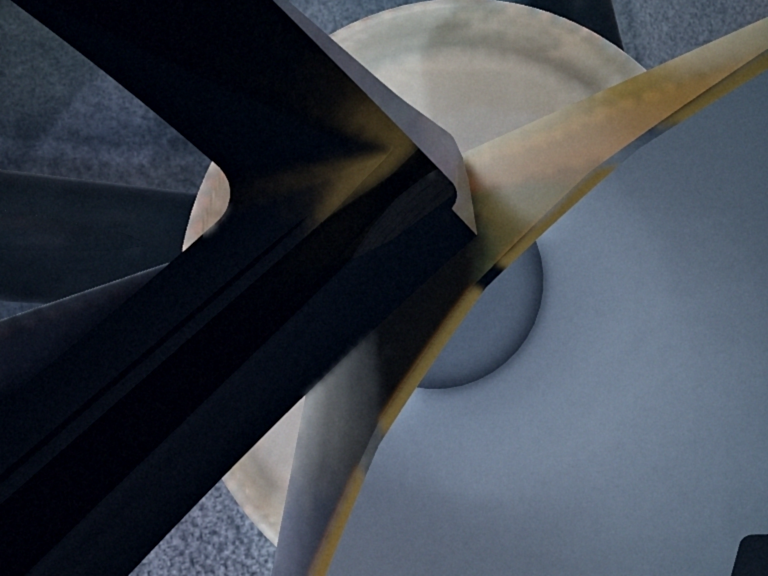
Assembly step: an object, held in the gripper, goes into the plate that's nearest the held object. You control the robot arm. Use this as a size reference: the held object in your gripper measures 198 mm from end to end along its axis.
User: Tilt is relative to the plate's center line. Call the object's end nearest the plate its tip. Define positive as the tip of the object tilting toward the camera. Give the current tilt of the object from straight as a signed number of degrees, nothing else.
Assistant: -6
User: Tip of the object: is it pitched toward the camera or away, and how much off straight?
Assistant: Away, 6°
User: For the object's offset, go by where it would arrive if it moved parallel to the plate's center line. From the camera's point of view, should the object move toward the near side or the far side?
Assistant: Toward the far side.
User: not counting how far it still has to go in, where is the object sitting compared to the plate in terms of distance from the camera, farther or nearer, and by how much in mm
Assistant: nearer, 21 mm
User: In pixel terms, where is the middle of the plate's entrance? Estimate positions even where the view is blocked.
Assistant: [486, 309]
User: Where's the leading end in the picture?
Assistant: [437, 284]
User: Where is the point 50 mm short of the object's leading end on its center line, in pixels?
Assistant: [470, 310]
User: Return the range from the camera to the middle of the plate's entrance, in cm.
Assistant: 21.7 cm
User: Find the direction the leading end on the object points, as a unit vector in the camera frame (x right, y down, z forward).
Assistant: [-0.06, -0.12, 0.99]
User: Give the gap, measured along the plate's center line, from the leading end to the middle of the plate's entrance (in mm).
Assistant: 14 mm
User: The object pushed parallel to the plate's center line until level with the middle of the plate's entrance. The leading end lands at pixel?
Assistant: [426, 284]
